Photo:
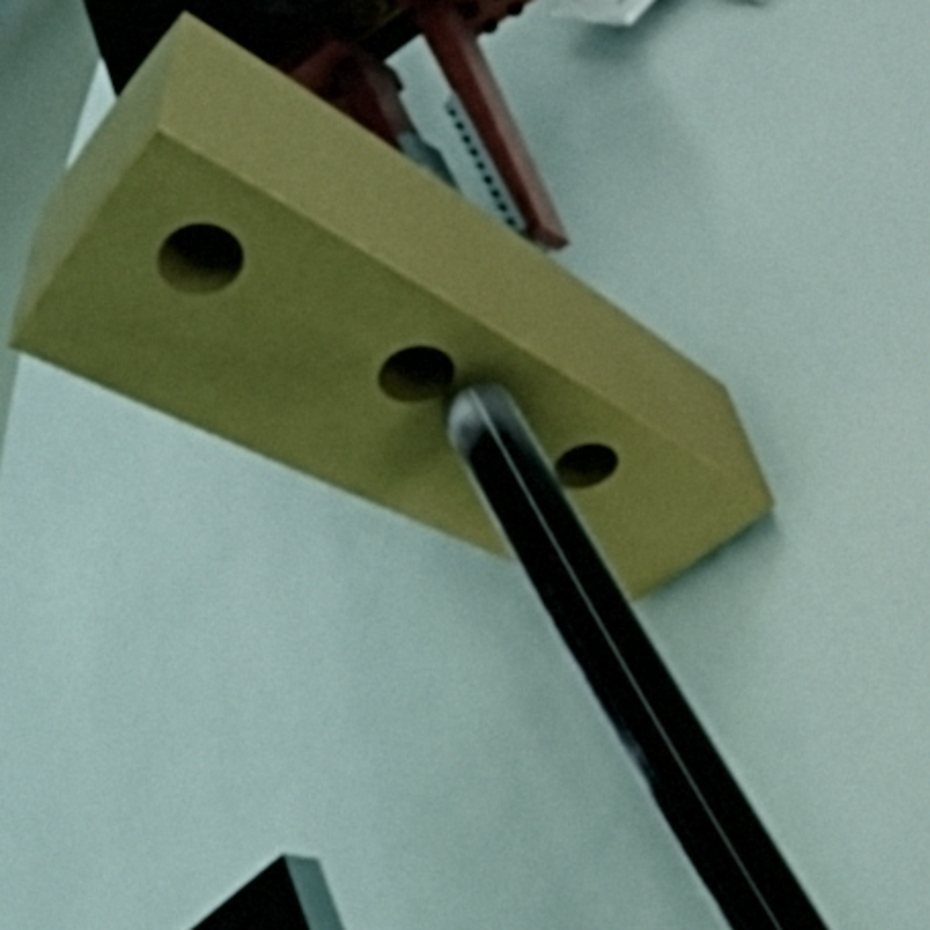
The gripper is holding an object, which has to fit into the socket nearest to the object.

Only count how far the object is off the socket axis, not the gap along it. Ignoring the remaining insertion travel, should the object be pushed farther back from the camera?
No.
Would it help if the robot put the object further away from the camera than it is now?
No
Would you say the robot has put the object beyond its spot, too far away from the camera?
Yes
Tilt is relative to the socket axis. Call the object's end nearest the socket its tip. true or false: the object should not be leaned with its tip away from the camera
false
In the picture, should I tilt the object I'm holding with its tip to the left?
No
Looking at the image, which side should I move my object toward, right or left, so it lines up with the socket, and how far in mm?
Left, 7.7 mm
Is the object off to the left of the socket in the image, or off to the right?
It's off to the right.
